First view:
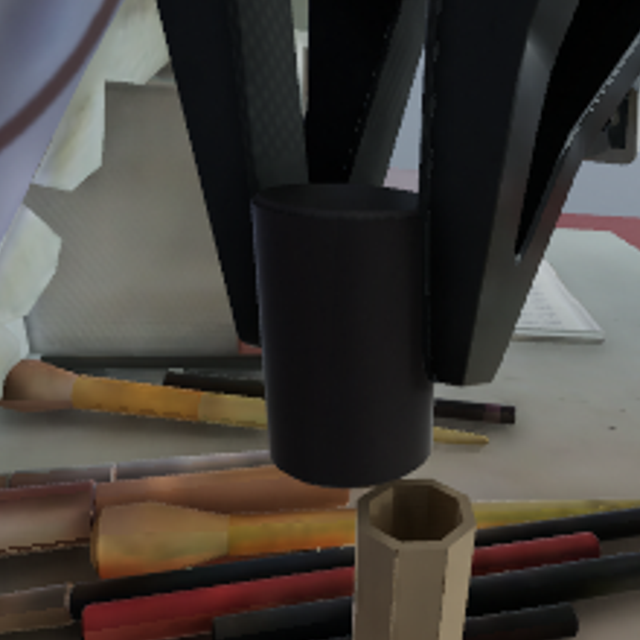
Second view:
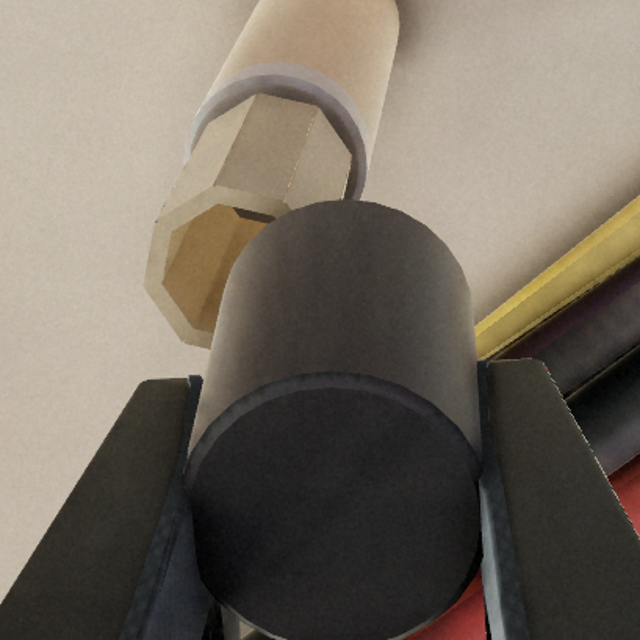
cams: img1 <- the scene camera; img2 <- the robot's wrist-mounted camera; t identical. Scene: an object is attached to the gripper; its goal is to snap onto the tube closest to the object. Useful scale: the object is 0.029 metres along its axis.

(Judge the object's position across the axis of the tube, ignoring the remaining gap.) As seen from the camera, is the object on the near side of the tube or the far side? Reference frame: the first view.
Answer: far
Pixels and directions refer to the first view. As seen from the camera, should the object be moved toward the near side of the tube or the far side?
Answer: near
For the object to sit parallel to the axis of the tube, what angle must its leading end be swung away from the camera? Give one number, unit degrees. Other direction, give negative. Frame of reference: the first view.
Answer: +2.7
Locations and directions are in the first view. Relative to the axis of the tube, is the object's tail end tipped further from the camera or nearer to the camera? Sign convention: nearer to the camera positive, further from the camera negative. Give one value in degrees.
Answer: -2.7
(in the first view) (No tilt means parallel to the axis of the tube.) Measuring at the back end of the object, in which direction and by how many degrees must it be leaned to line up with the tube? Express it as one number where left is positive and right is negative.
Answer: -2.3°
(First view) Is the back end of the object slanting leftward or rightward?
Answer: It slants leftward.
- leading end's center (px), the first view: [352, 449]
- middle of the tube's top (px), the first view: [416, 511]
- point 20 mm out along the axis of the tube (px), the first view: [429, 353]
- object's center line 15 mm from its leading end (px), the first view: [350, 328]
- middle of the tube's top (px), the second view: [232, 273]
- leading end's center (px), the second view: [347, 313]
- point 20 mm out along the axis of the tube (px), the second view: [188, 386]
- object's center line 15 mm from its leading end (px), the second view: [341, 408]
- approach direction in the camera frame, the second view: [0.10, -0.25, 0.96]
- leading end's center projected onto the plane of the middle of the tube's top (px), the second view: [352, 288]
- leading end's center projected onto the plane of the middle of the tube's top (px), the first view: [351, 483]
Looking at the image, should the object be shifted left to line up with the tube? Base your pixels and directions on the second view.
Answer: Yes
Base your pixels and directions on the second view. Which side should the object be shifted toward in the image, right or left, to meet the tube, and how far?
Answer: Left, 9.2 mm
